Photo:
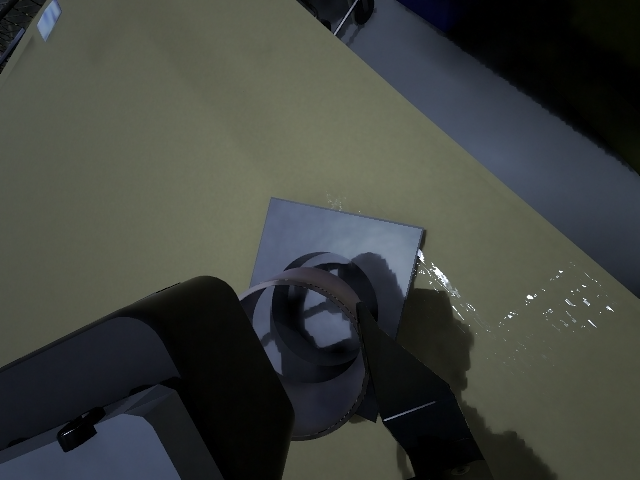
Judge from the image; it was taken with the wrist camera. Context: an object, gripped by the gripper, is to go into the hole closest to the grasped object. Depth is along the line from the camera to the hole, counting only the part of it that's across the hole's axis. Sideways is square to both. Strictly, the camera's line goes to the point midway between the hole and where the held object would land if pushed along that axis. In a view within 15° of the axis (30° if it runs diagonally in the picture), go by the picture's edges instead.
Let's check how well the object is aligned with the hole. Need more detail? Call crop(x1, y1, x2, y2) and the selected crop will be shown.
crop(250, 200, 500, 450)
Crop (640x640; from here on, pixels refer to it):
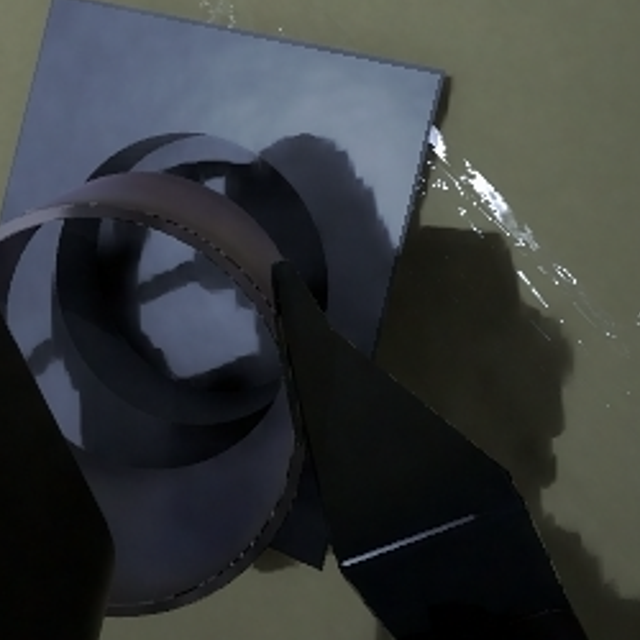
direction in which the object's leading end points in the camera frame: [0.15, -0.03, 0.99]
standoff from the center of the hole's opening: 18 mm
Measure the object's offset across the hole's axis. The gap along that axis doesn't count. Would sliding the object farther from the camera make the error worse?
Yes
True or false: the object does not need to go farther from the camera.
True
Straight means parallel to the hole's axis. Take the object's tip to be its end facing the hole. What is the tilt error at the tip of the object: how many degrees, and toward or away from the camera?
5.5° away from the camera
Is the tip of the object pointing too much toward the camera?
No
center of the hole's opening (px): [182, 275]
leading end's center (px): [144, 326]
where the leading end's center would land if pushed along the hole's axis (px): [168, 311]
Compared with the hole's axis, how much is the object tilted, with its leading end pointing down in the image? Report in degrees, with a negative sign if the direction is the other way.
-10.3
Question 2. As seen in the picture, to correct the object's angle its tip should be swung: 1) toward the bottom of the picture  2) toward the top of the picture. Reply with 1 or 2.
1
